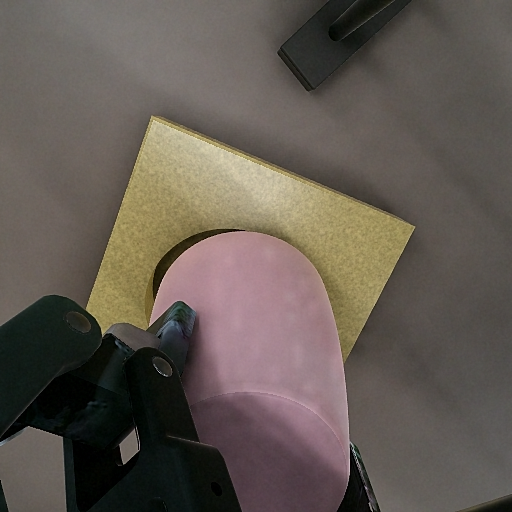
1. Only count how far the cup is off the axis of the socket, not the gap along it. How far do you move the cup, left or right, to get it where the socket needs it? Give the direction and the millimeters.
7 mm left
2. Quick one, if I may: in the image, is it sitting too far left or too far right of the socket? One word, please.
right
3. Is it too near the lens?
Yes
